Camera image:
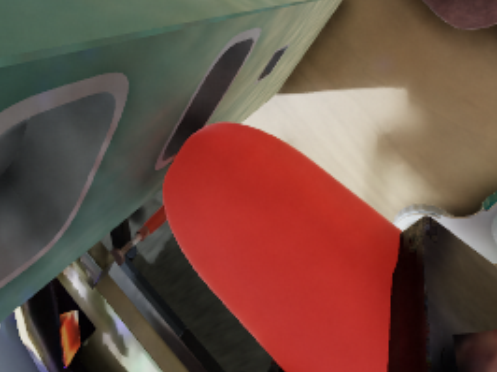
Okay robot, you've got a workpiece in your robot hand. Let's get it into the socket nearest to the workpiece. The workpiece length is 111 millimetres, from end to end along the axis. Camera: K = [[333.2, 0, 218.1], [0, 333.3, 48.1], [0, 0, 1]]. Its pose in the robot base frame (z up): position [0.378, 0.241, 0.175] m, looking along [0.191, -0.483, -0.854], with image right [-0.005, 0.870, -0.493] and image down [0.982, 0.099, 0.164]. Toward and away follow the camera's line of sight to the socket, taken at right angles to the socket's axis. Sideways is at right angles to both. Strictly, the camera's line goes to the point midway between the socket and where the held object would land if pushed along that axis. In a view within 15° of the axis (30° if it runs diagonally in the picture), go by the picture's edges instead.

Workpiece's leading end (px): (182,152)
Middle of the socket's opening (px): (207,102)
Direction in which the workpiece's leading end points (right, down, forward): [-0.76, -0.58, 0.30]
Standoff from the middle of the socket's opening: 2.5 mm
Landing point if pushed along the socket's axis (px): (174,145)
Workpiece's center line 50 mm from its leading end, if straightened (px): (356,320)
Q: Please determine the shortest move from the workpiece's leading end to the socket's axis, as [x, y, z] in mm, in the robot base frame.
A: [-11.6, 6.9, -4.5]
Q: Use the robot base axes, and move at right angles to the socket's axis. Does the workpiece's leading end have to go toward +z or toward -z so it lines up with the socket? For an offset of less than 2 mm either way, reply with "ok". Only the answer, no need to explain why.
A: -z
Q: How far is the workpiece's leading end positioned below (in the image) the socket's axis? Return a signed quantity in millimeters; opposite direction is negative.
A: 13.3
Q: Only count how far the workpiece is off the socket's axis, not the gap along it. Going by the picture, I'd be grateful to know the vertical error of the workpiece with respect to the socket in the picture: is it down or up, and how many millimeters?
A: Down, 13.3 mm
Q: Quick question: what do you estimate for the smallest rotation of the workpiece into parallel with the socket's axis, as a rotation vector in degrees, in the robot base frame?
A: [1, -1, 0]
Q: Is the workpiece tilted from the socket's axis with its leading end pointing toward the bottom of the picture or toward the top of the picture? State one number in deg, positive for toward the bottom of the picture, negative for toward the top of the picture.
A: 1
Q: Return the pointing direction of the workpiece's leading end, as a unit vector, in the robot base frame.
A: [-0.51, -0.86, 0.02]
